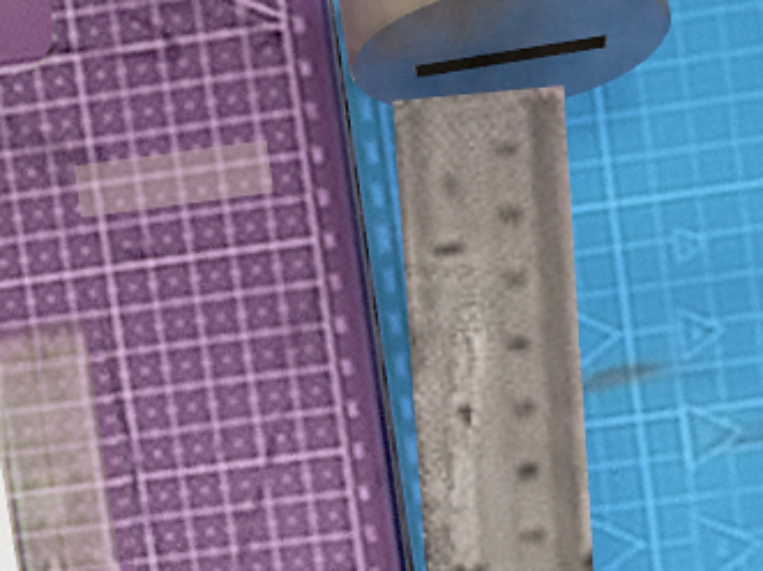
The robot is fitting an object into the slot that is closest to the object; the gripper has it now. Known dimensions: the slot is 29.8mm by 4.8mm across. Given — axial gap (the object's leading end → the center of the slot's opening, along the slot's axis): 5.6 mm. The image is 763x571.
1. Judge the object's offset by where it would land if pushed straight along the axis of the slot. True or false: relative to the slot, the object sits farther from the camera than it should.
False

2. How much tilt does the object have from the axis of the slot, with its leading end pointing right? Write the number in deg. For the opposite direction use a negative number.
4.3

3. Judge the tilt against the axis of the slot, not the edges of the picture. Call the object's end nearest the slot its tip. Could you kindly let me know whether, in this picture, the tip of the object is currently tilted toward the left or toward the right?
The tip is tilted toward the right.

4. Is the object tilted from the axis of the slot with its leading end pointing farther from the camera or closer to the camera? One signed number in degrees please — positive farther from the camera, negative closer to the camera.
0.0

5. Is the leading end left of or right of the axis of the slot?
Left

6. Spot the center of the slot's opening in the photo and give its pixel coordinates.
(510, 56)

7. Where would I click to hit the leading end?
(477, 94)

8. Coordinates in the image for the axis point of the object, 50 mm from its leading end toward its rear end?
(499, 421)

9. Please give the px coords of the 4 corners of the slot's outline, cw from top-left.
(412, 66), (606, 34), (605, 47), (416, 77)

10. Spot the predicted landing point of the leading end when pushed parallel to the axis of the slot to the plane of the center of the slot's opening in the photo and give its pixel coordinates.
(472, 57)
